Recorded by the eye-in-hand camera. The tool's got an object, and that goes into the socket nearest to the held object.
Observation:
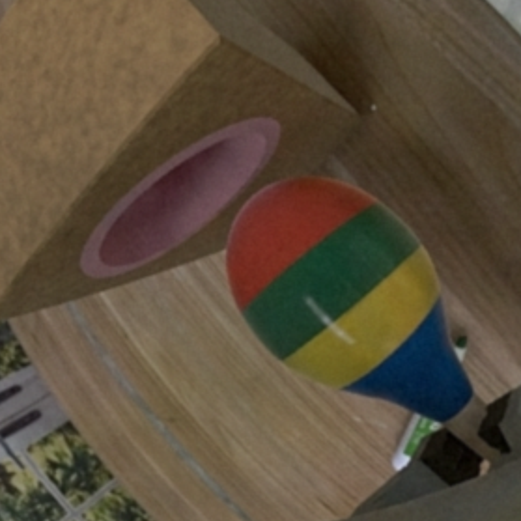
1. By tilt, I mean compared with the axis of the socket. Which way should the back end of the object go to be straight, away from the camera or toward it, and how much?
Away from the camera, 4 degrees.
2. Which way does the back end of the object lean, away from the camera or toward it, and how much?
Toward the camera, 4 degrees.
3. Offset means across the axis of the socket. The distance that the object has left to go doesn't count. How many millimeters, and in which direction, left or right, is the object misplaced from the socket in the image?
18.1 mm, right
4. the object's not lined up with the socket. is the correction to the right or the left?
to the left
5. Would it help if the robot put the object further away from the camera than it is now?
No
